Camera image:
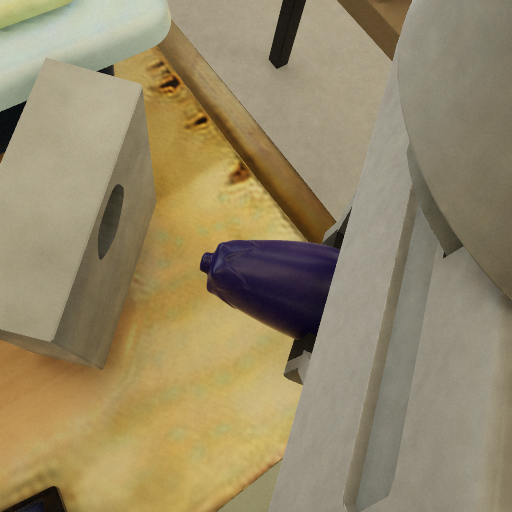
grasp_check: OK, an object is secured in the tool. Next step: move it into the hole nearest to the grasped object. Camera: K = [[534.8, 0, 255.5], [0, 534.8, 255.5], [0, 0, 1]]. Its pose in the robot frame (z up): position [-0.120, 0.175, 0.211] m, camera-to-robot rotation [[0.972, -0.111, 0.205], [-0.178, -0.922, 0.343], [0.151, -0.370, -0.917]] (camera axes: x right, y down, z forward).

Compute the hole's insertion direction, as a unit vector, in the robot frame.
[-0.92, 0.39, 0.00]
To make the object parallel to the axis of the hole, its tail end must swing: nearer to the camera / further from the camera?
Nearer
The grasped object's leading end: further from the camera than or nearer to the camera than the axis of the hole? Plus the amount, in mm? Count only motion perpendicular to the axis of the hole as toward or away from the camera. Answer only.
Further, 10.7 mm
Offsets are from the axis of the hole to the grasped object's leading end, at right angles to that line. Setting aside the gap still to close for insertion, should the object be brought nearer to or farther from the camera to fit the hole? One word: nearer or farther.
nearer
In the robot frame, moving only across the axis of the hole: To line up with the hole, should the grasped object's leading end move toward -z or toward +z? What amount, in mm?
+z, 11.9 mm
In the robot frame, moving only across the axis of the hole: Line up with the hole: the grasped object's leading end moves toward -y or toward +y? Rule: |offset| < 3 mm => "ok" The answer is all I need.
ok
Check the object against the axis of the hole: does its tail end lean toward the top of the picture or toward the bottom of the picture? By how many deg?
Down, 1°
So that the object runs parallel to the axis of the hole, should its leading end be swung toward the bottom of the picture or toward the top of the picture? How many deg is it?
Down, 1°
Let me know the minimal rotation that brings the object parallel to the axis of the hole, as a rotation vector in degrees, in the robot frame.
[-1, -3, 0]
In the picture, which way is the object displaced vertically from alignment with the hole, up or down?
Down
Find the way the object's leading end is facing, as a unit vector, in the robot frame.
[-0.92, 0.39, 0.05]
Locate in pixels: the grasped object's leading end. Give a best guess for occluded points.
(200, 260)
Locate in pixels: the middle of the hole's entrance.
(111, 221)
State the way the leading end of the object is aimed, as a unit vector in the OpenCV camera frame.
[-0.96, -0.27, -0.10]
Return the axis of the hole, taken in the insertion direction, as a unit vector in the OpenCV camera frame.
[-0.97, -0.26, -0.06]
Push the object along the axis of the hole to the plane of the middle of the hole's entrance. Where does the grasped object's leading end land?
(113, 237)
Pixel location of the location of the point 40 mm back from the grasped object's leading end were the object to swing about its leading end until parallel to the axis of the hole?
(309, 289)
